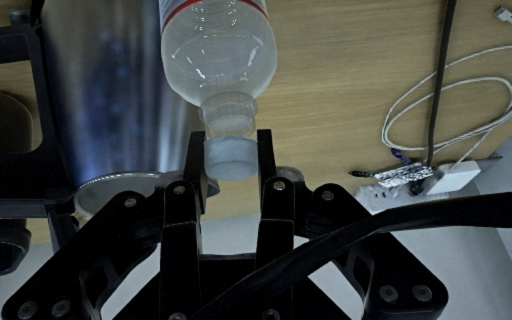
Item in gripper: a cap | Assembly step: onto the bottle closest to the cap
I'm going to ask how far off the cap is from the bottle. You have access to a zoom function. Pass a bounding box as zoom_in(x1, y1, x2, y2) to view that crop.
zoom_in(160, 90, 270, 200)
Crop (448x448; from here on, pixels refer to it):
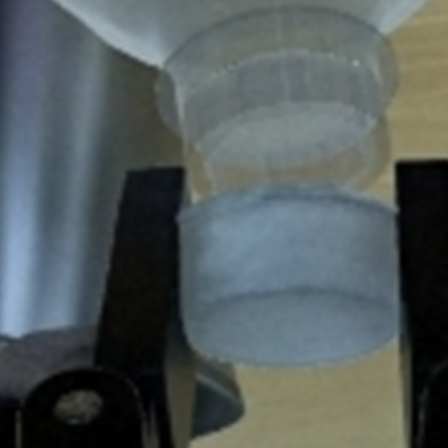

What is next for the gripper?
Tilt the cap's rear end 6° to the right and 6° toward the viewer, pivoting on its leading end. Move the cap 2 mm away from the viewer. Then push it straight on.
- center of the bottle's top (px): [291, 164]
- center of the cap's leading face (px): [289, 235]
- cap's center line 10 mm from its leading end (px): [291, 314]
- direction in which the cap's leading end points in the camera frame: [-0.05, -0.92, 0.38]
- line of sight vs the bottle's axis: 57°
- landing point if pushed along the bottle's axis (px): [277, 154]
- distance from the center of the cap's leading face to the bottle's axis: 3 mm
